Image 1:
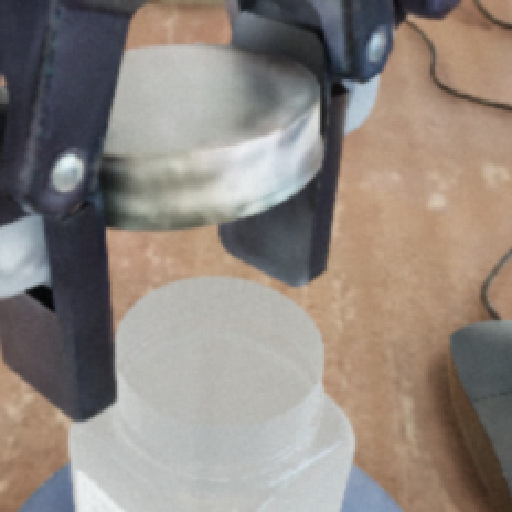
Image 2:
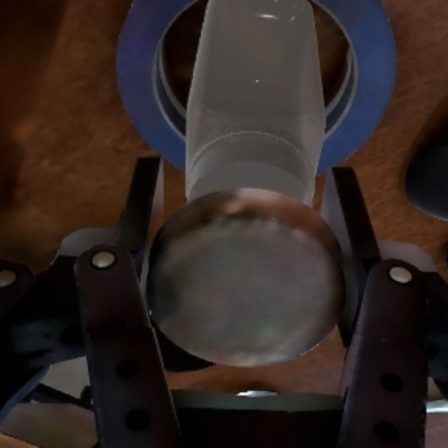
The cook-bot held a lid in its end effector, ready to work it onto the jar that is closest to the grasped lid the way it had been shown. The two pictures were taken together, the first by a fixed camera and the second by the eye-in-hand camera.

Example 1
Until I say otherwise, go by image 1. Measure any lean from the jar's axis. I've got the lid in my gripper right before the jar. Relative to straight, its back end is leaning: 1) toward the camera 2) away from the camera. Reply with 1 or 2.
2
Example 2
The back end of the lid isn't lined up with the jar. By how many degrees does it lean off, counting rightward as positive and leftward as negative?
-7°
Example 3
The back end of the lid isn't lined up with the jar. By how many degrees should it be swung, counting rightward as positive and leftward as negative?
+7°
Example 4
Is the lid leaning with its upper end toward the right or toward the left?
Its upper end is leaning toward the left.
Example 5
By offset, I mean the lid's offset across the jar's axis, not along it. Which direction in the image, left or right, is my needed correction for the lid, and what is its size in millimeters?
Right, 8.8 mm
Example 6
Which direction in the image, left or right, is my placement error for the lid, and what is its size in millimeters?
Left, 8.8 mm
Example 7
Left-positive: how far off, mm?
8.8 mm
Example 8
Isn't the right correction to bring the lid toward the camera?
Yes
